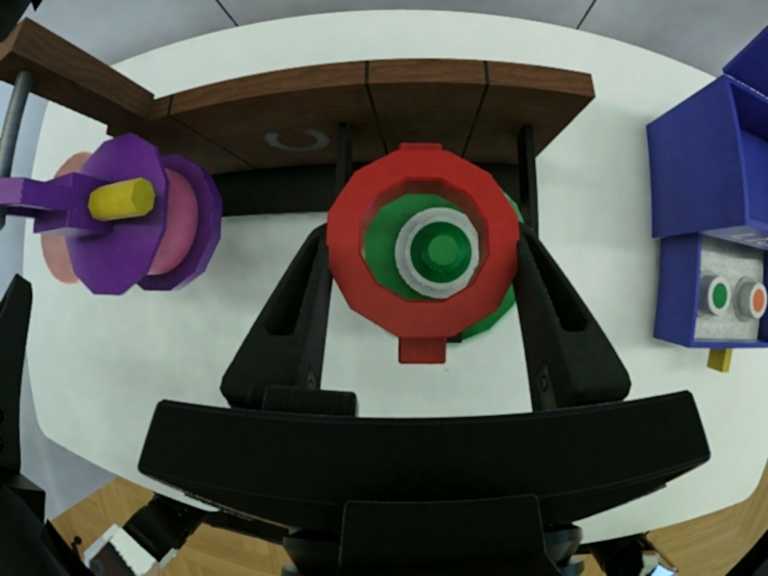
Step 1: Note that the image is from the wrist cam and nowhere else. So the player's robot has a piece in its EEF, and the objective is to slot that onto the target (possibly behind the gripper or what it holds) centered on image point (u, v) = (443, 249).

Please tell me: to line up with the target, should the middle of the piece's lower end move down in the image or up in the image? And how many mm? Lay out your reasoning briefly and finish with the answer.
Leading end at [421, 247], target at [443, 249]
Gap along the axis ≈ 42.0 mm
Pushed straight on, it lands at [421, 254]
Its miss has a component of 4.2 px down in the image
Scale that way ≈ 2.14 px/mm
Offset = 4.2 / 2.14 = 2.0 mm
Answer: up, 2.0 mm

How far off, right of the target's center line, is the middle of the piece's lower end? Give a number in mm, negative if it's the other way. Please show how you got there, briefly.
Leading end at [421, 247], target at [443, 249]
Gap along the axis ≈ 42.0 mm
Pushed straight on, it lands at [421, 254]
Its miss has a component of 22.2 px left
Scale that way ≈ 2.14 px/mm
Offset = 22.2 / 2.14 = 10.4 mm
Answer: -10.4

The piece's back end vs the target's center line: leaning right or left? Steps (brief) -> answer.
Leading end at [421, 247]
10 mm back along its center line: [423, 240]
If it were straight, that would be at [422, 245]
The difference has a component of 1.7 px right
At about 3.1 px/mm, that's 1.7 / 3.1 = 0.5 mm
Its back end leans asin(0.5 / 10) = 3° that way, so its leading end points left
Answer: right

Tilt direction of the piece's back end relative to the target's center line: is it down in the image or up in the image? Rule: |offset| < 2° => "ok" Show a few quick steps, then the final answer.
Leading end at [421, 247]
10 mm back along its center line: [423, 240]
If it were straight, that would be at [422, 245]
The difference has a component of 5.4 px up in the image
At about 3.09 px/mm, that's 5.4 / 3.09 = 1.7 mm
Its back end leans asin(1.7 / 10) = 10° that way, so its leading end points down in the image
Answer: up

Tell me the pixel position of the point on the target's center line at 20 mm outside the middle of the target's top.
[446, 246]

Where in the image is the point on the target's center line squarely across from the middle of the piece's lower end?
[451, 242]
